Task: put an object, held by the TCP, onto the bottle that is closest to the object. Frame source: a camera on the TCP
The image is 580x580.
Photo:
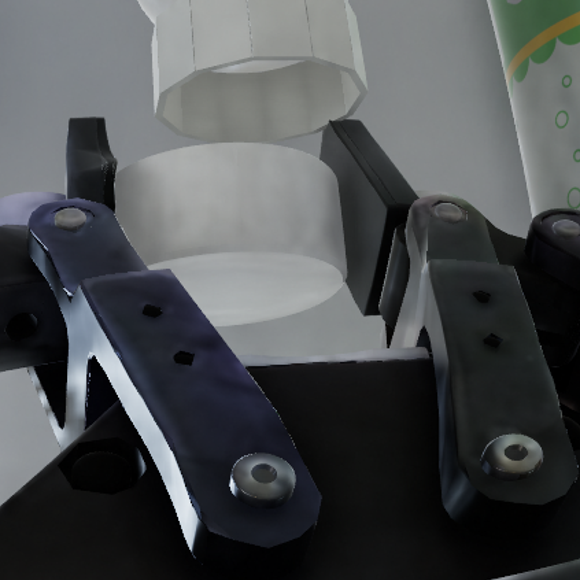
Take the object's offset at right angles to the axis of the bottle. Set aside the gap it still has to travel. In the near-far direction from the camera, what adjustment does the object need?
Move it nearer the camera.
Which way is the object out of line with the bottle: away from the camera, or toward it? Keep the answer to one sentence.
It is out of line away from the camera.
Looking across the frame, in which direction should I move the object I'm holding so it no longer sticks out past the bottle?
To the right.
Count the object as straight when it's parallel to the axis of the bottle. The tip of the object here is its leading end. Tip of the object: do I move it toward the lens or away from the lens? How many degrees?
Toward the lens, 6°
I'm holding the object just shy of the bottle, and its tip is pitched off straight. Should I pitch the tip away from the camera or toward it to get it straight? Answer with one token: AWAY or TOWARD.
TOWARD
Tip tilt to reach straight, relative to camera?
6° toward the camera.
